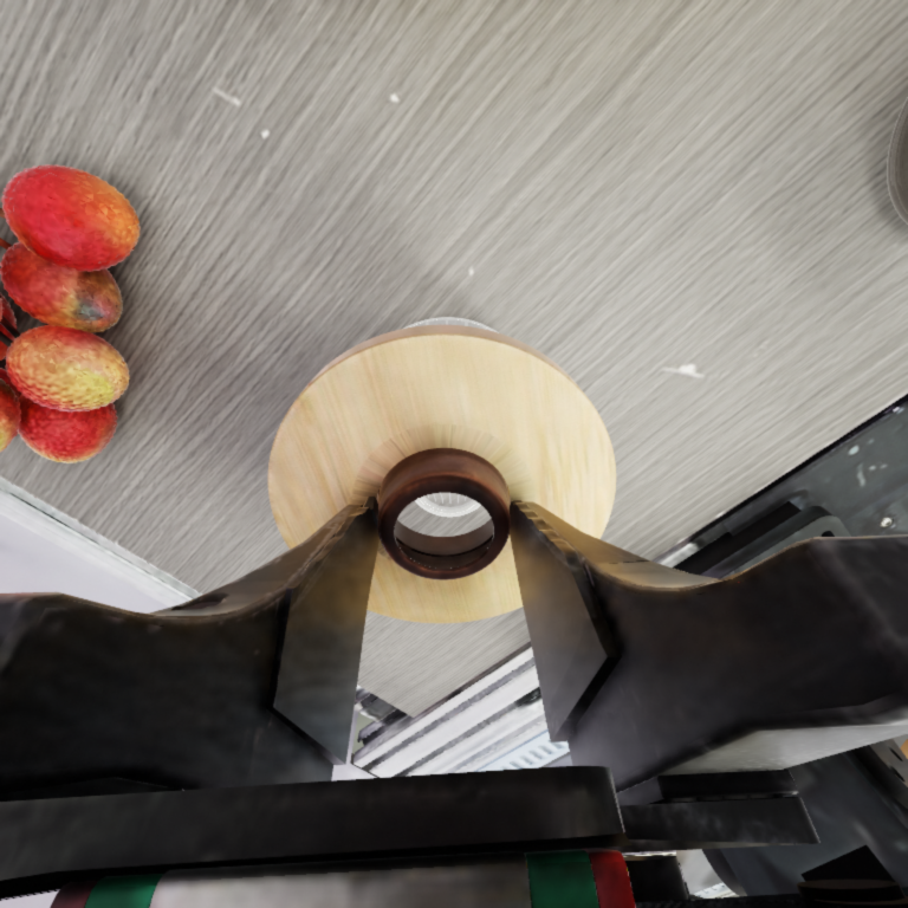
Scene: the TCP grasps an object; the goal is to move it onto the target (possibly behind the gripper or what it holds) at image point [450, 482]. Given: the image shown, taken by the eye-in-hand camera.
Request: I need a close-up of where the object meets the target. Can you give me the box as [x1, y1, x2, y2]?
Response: [220, 230, 740, 750]
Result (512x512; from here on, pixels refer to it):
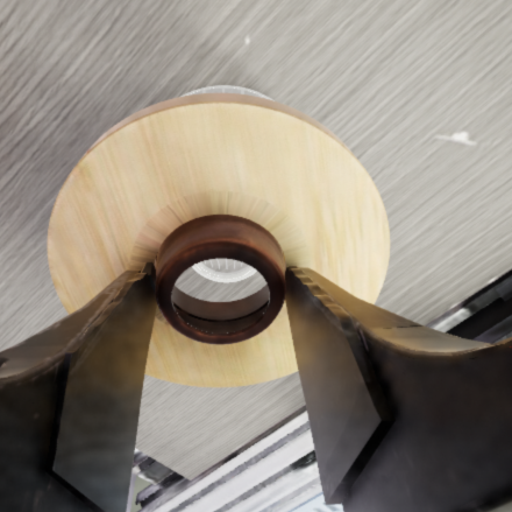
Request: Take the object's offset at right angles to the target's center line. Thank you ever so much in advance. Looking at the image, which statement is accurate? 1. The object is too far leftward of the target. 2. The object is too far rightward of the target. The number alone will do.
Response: 1
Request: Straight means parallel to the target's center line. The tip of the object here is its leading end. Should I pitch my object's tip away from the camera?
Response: Yes.
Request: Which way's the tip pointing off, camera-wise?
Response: Toward the camera.
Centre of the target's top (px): [227, 248]
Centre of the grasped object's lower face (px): [220, 253]
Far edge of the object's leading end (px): [223, 365]
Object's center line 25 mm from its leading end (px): [220, 295]
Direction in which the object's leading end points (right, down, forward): [-0.03, -0.48, 0.88]
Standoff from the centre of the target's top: 3.9 mm
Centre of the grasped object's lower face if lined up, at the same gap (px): [227, 253]
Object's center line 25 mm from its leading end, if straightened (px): [220, 292]
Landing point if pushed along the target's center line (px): [220, 248]
